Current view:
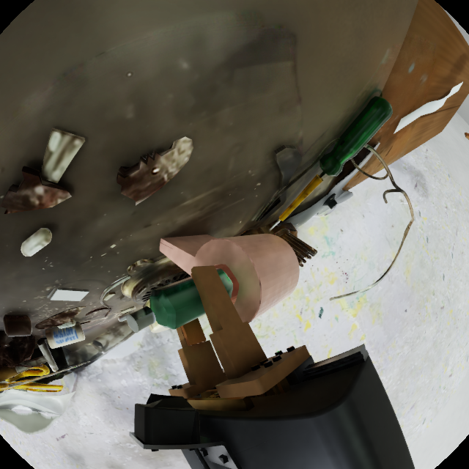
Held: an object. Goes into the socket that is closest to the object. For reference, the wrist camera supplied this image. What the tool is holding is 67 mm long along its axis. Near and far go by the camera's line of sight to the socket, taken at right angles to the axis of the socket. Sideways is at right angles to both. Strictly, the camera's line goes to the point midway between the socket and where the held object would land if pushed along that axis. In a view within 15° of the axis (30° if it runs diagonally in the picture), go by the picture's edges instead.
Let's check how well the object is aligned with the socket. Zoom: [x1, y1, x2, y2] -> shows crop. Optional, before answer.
[90, 190, 310, 410]
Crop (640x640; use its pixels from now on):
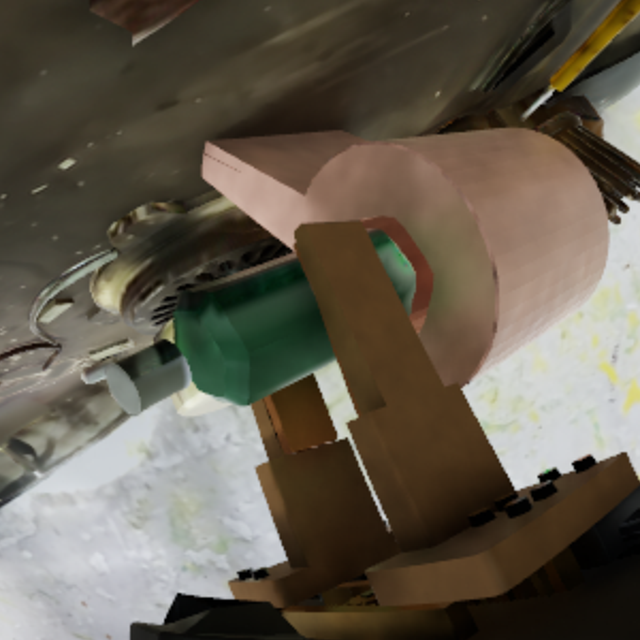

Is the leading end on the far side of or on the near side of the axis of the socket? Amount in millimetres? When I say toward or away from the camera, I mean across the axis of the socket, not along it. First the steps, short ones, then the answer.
Leading end at [383, 274], socket at [381, 277]
Gap along the axis ≈ 1.6 mm
Pushed straight in, it lands at [388, 272]
Its miss has a component of 8.0 px to the near side
Scale that way ≈ 3.07 px/mm
Offset = 8.0 / 3.07 = 2.6 mm
=> Near side, 2.6 mm

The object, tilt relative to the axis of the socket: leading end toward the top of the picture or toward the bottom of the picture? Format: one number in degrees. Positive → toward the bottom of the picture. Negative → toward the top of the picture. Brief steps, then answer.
Leading end at [383, 274]
50 mm back along its center line: [198, 355]
If it were straight, that would be at [190, 334]
The difference has a component of 22.0 px toward the bottom of the picture
At about 5.74 px/mm, that's 22.0 / 5.74 = 3.8 mm
Its back end leans asin(3.8 / 50) = 4° that way, so its leading end points toward the top of the picture
=> -4

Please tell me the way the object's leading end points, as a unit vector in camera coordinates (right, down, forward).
[0.60, -0.13, 0.79]

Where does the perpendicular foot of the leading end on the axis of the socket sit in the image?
[376, 279]

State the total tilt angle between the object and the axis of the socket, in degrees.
4°
